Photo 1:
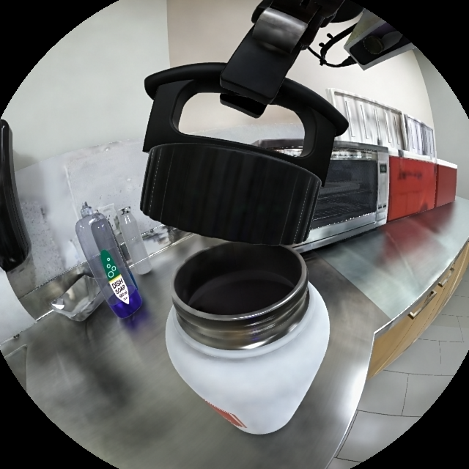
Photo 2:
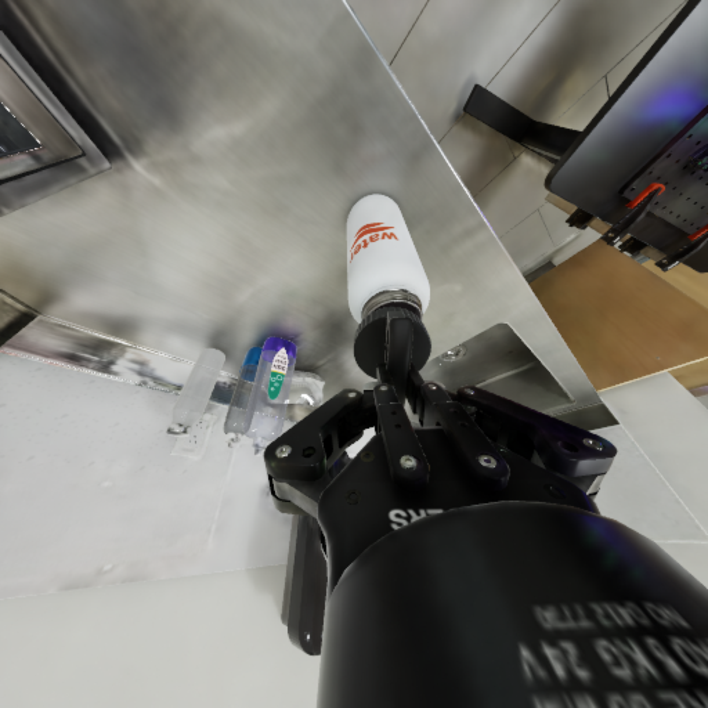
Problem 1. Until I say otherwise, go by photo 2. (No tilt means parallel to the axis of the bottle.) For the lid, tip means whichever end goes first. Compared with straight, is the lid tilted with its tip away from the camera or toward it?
It's tilted with its tip away from the camera.
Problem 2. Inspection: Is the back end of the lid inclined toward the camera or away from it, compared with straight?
The back end is inclined 20.6° toward the camera.
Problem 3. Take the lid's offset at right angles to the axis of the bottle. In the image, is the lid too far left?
Yes
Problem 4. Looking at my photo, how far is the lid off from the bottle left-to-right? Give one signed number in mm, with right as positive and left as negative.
-6.1 mm
